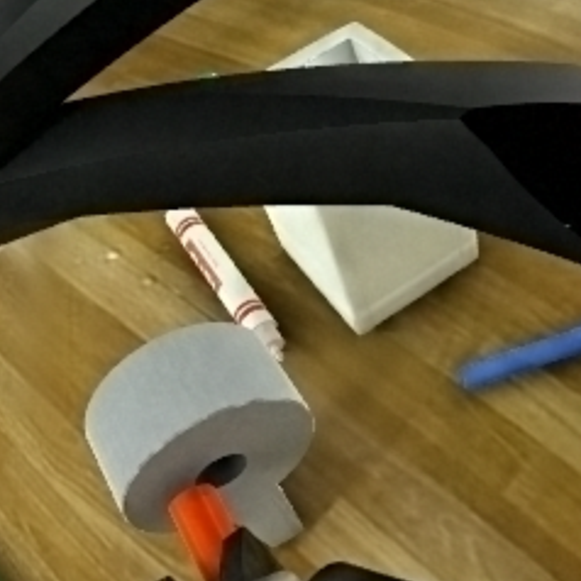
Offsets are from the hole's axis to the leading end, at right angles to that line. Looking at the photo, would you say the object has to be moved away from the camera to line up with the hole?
Yes
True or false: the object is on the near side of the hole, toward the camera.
True
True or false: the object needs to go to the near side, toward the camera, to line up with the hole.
False
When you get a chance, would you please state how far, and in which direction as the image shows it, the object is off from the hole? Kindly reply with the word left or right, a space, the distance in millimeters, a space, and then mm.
left 11.4 mm
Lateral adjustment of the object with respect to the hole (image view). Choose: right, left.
Right
